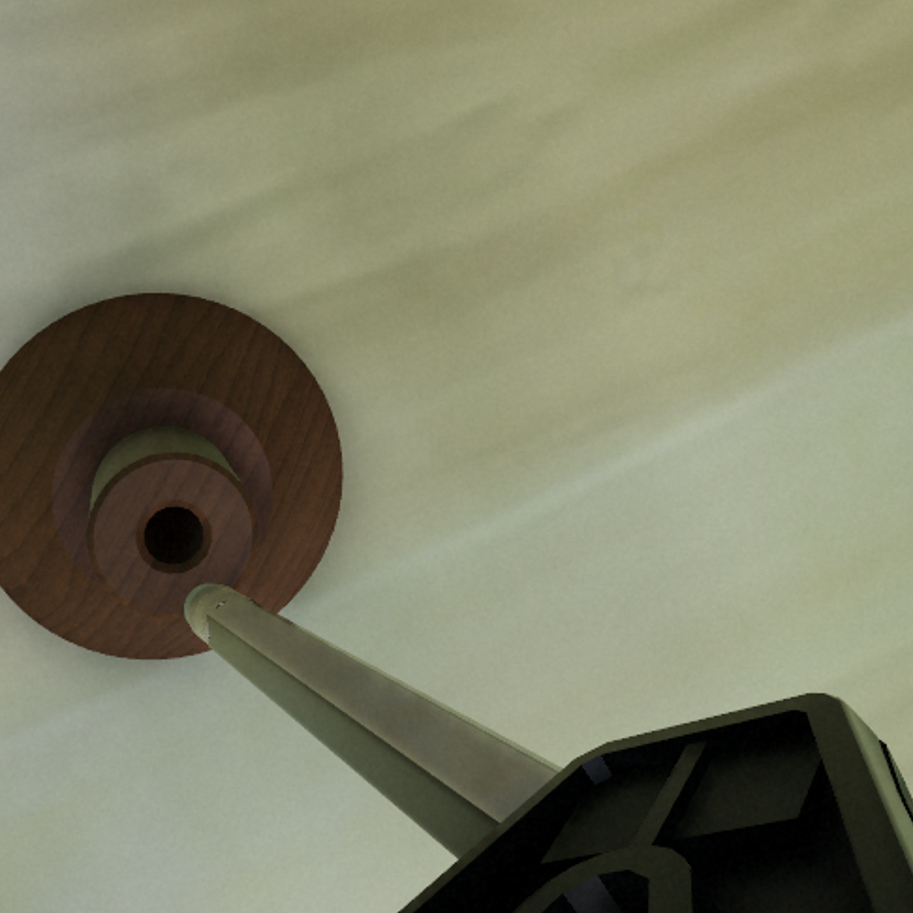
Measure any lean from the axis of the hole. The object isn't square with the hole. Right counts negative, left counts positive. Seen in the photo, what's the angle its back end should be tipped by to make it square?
6°
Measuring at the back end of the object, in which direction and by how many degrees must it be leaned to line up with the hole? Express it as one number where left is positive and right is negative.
+6°
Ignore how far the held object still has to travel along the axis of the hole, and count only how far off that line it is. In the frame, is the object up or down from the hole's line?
It's down from the line in the frame.
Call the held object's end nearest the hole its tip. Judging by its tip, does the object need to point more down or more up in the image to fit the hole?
up
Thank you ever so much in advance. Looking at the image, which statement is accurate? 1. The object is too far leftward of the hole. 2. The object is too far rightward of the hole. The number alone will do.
2
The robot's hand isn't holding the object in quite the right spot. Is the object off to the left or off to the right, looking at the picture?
It's off to the right.
